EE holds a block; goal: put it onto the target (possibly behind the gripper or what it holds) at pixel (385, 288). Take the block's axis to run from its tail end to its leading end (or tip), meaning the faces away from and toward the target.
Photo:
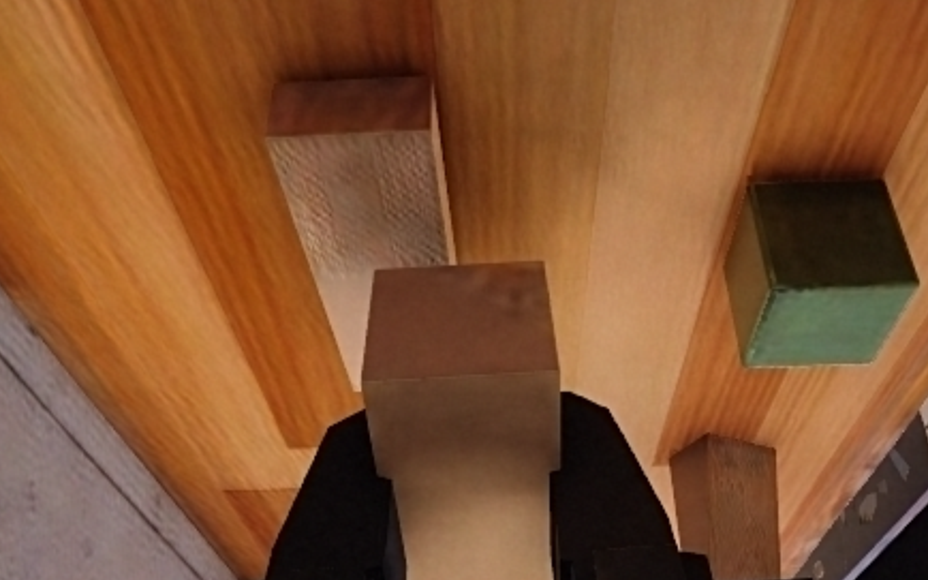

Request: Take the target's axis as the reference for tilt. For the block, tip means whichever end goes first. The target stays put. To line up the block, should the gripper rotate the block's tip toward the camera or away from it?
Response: Rotate the tip 19° toward the camera.

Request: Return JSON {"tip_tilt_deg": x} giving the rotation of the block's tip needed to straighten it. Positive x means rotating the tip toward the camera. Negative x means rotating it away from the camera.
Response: {"tip_tilt_deg": 19}

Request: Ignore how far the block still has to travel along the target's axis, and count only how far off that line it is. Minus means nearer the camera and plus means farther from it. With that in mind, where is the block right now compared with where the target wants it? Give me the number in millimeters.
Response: -7.4 mm

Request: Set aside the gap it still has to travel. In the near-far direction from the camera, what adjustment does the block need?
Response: Move it farther from the camera.

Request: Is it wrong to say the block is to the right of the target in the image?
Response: No

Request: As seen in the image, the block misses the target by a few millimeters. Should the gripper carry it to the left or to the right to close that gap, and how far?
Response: To the left, 17.7 mm
